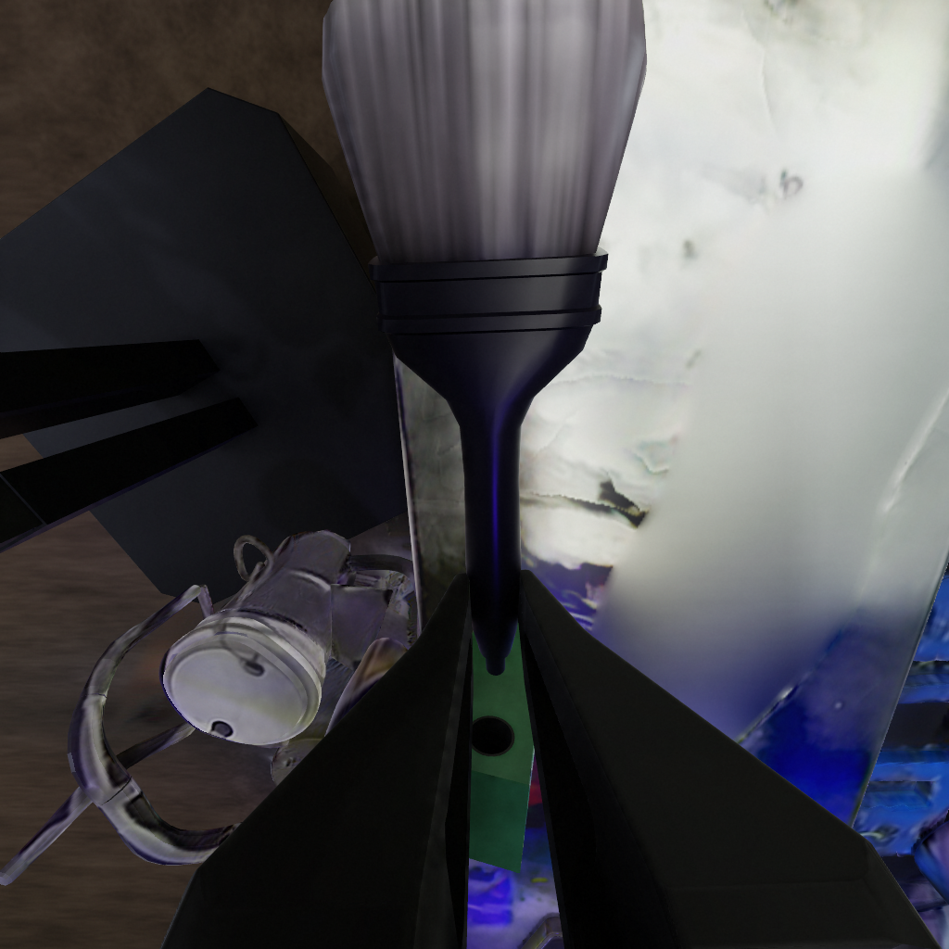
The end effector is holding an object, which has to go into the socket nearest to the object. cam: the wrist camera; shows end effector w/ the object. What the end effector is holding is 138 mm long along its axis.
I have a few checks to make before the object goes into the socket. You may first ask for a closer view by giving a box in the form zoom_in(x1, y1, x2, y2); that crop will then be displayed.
zoom_in(310, 440, 660, 790)
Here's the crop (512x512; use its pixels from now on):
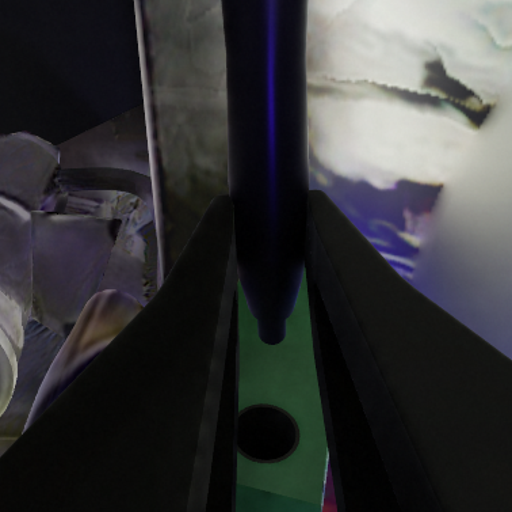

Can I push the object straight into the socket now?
Not yet. Swing the object's back end 3 deg right and 16 deg to the far side, pivoting on its leading end. Then push it straight in.

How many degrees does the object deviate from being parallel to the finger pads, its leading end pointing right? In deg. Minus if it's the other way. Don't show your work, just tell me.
0

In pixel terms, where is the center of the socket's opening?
(264, 432)

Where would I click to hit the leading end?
(271, 331)

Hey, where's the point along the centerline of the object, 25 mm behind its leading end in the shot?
(270, 251)

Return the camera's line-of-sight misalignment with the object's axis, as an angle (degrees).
31 deg

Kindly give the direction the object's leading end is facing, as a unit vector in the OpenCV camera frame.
[0.04, 0.82, 0.58]

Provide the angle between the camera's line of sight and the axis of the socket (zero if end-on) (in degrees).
40 deg

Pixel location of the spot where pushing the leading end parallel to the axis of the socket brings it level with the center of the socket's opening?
(265, 433)
